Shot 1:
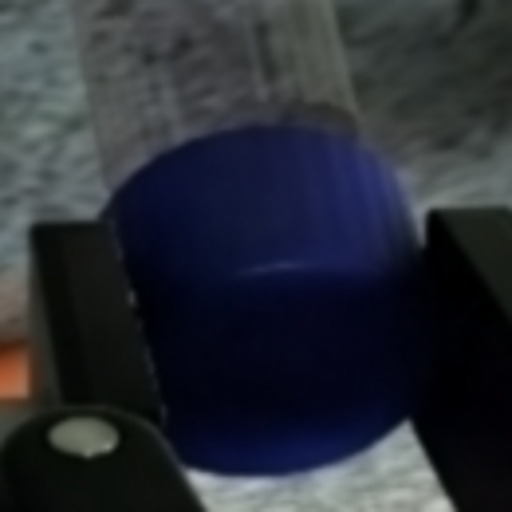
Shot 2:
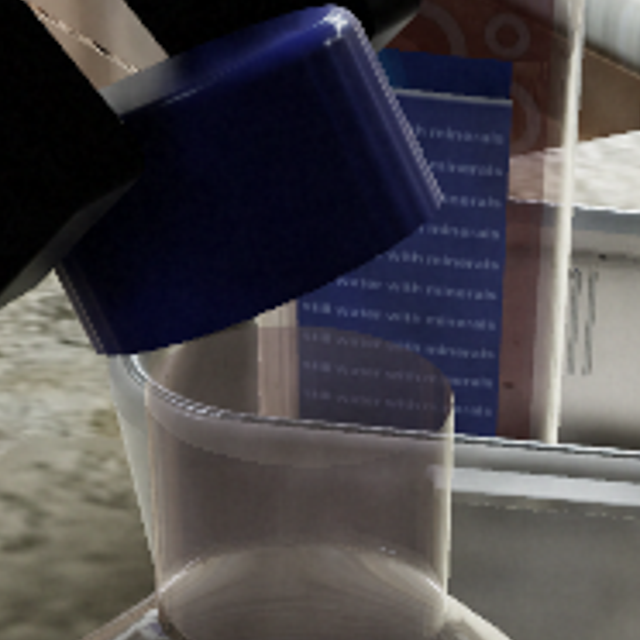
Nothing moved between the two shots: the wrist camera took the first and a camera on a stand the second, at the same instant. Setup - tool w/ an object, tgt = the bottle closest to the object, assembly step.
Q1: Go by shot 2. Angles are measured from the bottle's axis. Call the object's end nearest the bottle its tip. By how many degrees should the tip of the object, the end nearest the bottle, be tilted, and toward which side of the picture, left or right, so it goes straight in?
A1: 25° to the left

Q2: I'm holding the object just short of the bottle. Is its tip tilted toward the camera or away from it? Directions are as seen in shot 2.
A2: Toward the camera.

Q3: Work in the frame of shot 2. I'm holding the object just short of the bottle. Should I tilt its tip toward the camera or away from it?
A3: Away from the camera.

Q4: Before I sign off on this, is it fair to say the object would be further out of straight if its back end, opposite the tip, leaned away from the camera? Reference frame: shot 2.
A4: Yes

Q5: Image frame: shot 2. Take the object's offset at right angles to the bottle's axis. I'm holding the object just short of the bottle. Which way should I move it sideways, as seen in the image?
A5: Right.

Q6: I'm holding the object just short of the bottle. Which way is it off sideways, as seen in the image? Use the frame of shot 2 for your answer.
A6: Left.

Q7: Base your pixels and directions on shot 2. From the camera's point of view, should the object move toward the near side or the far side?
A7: Toward the near side.
